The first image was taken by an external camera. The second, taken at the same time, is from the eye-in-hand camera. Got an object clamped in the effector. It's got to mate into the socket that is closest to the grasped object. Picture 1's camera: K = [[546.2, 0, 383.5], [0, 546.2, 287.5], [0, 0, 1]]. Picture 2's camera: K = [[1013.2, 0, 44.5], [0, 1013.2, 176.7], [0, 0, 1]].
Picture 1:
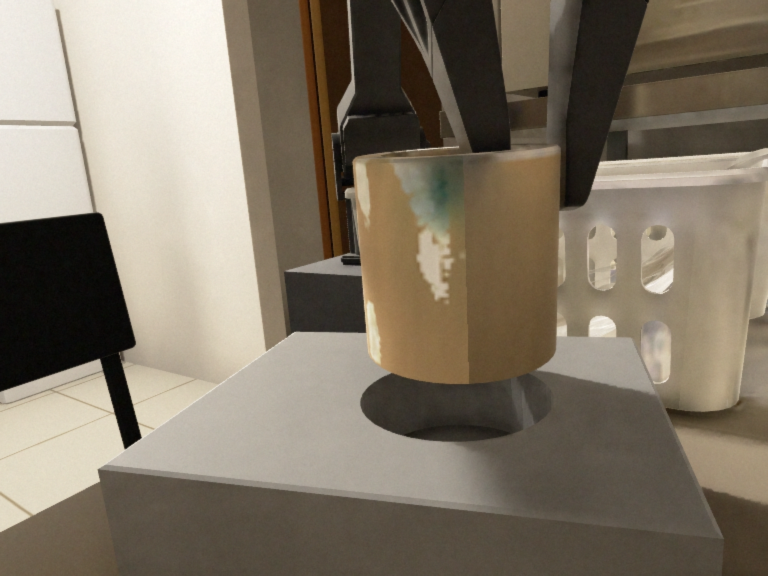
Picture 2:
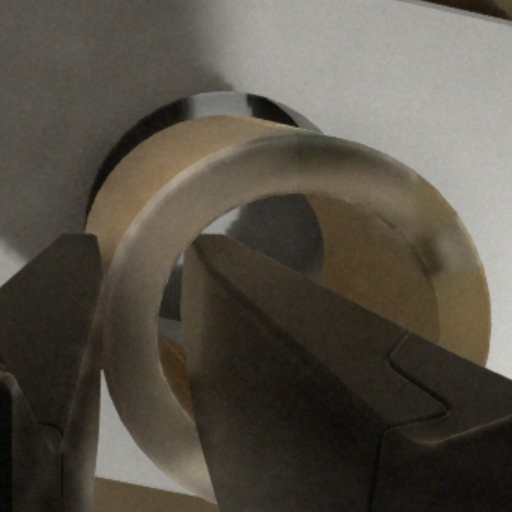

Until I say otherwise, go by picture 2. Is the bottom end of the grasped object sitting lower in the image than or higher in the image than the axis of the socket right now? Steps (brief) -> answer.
Leading end at (224, 256), socket at (221, 228)
Gap along the axis ≈ 11.5 mm
Pushed straight in, it lands at (209, 237)
Its miss has a component of 9.7 px down in the image
Scale that way ≈ 6.45 px/mm
Offset = 9.7 / 6.45 = 1.5 mm
Answer: lower
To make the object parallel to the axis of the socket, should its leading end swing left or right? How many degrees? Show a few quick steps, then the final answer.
Leading end at (224, 256)
10 mm back along its center line: (238, 271)
If it were straight, that would be at (238, 276)
The difference has a component of 0.9 px left
At about 7.64 px/mm, that's 0.9 / 7.64 = 0.1 mm
Its back end leans asin(0.1 / 10) = 1° that way, so its leading end points right
Answer: left, 1°
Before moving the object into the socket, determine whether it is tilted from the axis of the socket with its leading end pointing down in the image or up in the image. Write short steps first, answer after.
Leading end at (224, 256)
10 mm back along its center line: (238, 271)
If it were straight, that would be at (238, 276)
The difference has a component of 4.9 px up in the image
At about 7.43 px/mm, that's 4.9 / 7.43 = 0.7 mm
Its back end leans asin(0.7 / 10) = 4° that way, so its leading end points down in the image
Answer: down
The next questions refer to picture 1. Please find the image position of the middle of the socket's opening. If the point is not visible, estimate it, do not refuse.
(454, 394)
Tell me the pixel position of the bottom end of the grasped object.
(459, 342)
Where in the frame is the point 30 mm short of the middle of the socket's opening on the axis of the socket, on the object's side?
(447, 259)
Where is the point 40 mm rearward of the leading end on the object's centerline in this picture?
(453, 152)
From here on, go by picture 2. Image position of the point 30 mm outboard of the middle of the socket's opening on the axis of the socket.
(267, 283)
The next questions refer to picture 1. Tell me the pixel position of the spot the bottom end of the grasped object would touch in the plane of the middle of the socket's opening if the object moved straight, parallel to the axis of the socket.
(462, 391)
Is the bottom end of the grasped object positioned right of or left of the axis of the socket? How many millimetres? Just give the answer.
right, 1.7 mm
